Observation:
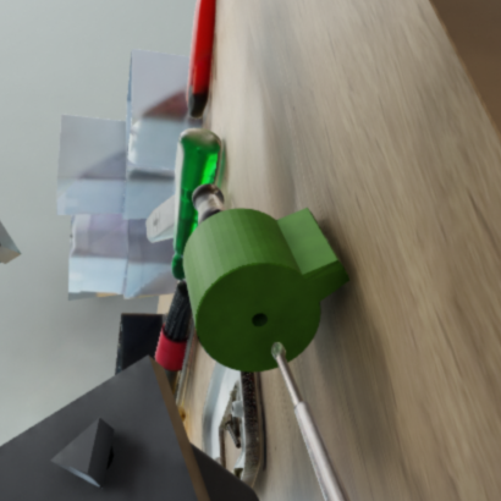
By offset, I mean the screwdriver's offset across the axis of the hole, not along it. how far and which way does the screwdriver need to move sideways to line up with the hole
2 mm left

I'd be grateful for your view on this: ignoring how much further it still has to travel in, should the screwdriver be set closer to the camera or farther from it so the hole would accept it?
closer

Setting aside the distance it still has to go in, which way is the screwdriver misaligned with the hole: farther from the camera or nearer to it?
Farther

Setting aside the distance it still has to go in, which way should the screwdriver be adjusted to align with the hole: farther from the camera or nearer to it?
Nearer
